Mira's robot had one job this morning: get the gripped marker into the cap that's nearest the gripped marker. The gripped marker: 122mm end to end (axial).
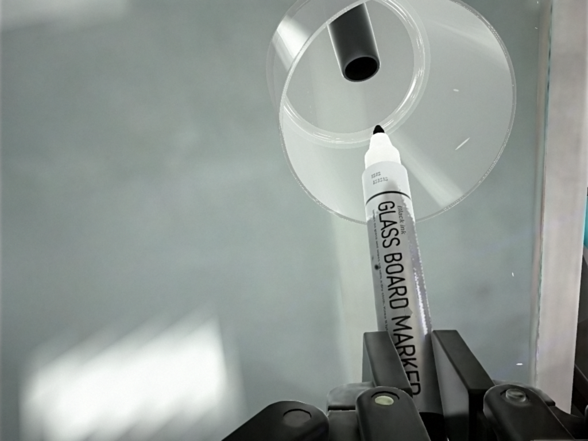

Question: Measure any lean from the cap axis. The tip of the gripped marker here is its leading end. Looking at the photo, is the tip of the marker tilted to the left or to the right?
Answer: To the right.

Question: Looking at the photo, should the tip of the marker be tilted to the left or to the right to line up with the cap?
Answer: To the left.

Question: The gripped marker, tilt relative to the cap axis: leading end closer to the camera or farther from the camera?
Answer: Farther

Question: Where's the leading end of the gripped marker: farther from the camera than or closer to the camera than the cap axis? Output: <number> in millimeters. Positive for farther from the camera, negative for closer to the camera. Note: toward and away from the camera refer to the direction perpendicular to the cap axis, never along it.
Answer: -3

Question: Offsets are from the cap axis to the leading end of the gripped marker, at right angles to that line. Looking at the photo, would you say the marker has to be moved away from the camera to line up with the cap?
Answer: Yes

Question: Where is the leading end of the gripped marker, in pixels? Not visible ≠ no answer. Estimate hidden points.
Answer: (377, 126)

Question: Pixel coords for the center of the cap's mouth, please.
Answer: (361, 68)

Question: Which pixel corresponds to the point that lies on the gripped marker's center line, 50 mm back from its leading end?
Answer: (392, 236)

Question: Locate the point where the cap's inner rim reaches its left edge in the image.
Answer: (345, 74)

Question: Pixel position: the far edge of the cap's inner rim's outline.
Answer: (364, 79)

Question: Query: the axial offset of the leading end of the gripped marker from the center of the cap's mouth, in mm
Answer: 32 mm

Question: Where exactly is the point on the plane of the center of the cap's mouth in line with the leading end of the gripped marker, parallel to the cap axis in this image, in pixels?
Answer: (360, 63)

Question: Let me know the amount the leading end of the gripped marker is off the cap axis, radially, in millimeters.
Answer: 3 mm
